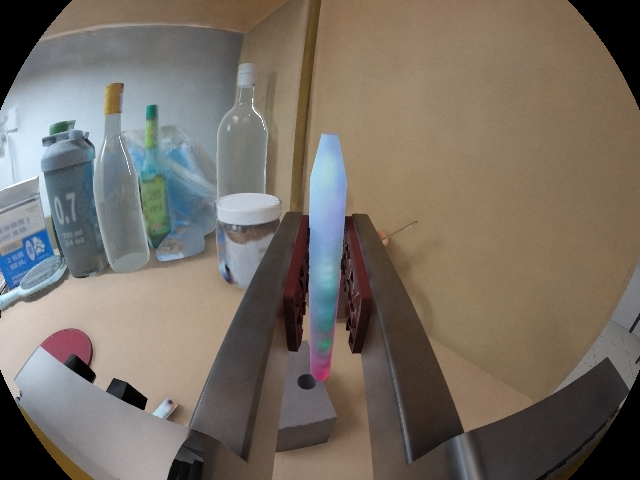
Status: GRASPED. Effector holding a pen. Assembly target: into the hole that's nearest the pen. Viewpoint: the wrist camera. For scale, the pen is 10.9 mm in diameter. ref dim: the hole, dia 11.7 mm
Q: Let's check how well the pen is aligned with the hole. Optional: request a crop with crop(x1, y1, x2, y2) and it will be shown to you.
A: crop(270, 310, 370, 410)
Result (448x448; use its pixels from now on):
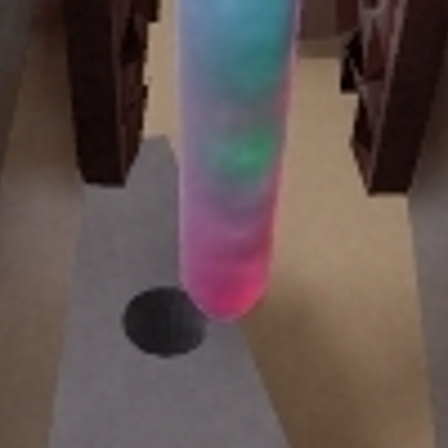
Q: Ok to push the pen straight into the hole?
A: Not yet. Swing the pen's back end 3° to the right and 9° away from the viewer, pivoting on its leading end. Shift the pen 7 mm to the left. Then slide it straight in.
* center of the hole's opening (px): [165, 321]
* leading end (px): [224, 293]
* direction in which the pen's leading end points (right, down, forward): [-0.02, 0.85, 0.53]
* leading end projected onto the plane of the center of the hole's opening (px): [218, 325]
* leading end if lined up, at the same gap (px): [169, 289]
